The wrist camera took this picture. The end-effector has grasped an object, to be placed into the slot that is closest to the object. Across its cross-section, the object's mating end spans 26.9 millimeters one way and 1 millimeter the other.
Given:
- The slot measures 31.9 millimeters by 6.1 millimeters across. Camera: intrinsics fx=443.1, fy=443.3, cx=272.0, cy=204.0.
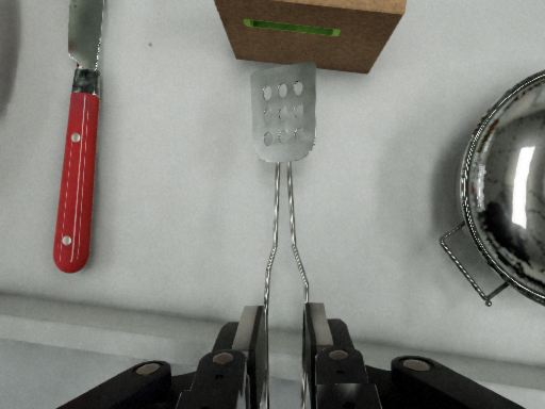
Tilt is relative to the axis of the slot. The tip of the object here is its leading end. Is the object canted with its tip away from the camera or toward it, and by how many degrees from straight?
Tip away from the camera, 6°

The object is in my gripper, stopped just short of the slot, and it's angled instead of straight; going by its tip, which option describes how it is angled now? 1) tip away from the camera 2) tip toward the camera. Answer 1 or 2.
1

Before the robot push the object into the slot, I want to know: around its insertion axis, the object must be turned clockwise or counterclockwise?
Clockwise

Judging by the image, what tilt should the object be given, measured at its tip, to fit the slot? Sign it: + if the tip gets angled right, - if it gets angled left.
8°

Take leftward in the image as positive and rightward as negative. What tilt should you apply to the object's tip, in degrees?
-8°

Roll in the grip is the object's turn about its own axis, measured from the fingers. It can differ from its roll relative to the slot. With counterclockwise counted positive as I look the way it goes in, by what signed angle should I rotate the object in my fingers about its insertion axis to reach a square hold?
-20°

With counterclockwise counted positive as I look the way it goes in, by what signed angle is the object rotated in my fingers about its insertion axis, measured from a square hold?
20°

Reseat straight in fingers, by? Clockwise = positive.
+20°

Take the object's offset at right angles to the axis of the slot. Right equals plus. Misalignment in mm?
-2 mm
